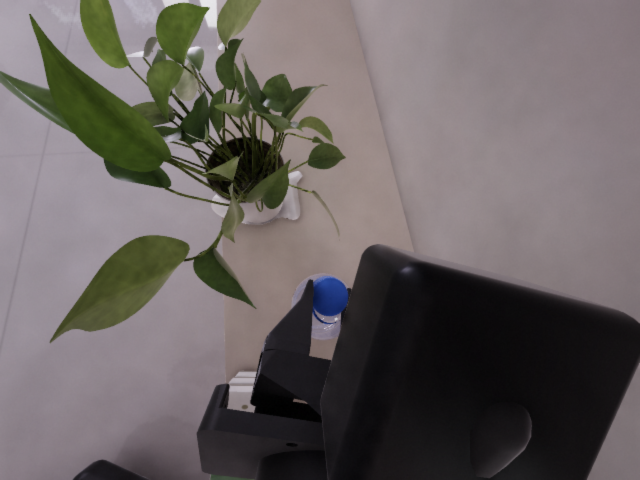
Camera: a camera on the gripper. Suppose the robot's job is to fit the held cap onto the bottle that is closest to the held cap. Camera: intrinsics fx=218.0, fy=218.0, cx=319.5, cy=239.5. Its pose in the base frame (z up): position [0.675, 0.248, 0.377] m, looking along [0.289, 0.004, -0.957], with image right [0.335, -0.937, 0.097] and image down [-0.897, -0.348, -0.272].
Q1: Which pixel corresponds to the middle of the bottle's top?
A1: (330, 306)
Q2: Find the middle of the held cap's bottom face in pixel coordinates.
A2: (326, 294)
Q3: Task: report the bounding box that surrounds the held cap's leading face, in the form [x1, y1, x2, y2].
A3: [308, 275, 344, 313]
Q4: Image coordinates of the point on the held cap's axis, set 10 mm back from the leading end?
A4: (329, 296)
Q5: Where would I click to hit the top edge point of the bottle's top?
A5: (330, 290)
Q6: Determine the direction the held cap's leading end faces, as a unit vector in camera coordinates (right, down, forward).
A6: [-0.16, 0.11, 0.98]
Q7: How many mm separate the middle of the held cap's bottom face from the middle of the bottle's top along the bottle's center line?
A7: Hard to tell when looking along the axis: roughly 0 to 11 mm. A side view would help.
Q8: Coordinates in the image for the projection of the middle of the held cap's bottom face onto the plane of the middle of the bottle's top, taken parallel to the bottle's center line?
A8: (325, 294)
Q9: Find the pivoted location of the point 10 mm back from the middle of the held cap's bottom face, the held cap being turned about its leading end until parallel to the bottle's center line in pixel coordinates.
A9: (328, 294)
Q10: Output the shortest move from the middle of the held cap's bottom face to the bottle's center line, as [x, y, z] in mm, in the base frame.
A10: [-7.1, -6.6, 0.0]
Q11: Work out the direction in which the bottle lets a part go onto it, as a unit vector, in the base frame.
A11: [0.00, 0.00, -1.00]
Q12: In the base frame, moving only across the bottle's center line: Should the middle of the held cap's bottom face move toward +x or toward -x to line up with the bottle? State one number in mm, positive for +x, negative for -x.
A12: -7.1
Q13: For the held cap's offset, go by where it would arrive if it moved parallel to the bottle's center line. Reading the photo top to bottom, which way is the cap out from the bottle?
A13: Toward the top
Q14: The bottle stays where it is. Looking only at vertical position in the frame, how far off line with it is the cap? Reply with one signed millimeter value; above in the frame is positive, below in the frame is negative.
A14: +8.9 mm
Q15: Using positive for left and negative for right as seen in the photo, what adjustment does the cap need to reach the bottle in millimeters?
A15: -3.9 mm
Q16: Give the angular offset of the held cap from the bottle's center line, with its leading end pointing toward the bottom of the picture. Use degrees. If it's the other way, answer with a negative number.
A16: -9
